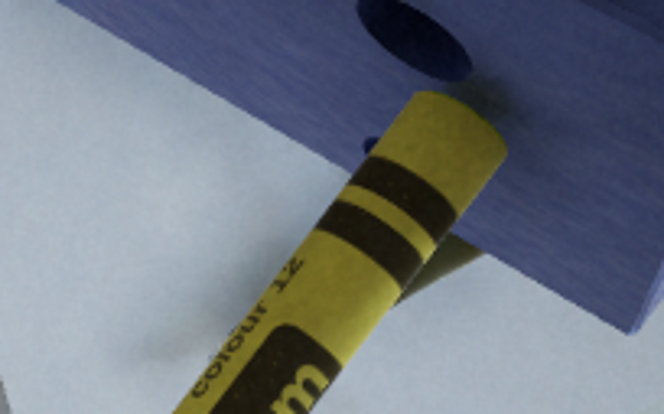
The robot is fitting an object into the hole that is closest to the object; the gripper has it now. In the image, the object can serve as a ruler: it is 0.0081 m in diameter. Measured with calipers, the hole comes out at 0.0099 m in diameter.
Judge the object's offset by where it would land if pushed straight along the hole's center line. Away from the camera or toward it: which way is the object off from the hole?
away

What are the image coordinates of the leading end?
(462, 121)

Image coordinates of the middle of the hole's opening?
(414, 39)

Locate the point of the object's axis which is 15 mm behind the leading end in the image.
(336, 286)

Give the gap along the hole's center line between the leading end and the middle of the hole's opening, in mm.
2

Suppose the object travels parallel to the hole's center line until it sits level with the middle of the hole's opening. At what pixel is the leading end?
(480, 97)

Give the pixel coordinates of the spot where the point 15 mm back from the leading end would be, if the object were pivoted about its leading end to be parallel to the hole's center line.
(340, 287)
